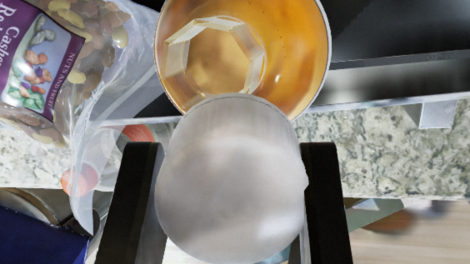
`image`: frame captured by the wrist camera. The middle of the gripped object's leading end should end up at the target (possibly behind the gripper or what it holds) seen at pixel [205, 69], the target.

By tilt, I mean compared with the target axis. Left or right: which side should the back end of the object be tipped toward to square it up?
Left
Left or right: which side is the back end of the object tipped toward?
Right
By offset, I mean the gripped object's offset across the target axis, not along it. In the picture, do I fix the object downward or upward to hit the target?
Fix it upward in the picture.
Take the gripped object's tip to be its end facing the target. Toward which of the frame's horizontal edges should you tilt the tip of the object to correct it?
Toward the bottom edge
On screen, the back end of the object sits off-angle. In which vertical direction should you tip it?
Up
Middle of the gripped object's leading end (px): [234, 153]
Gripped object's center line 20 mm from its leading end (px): [230, 195]
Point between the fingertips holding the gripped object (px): [235, 158]
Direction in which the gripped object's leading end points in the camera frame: [0.02, -0.37, 0.93]
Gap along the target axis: 12.9 mm
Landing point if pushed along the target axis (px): [243, 139]
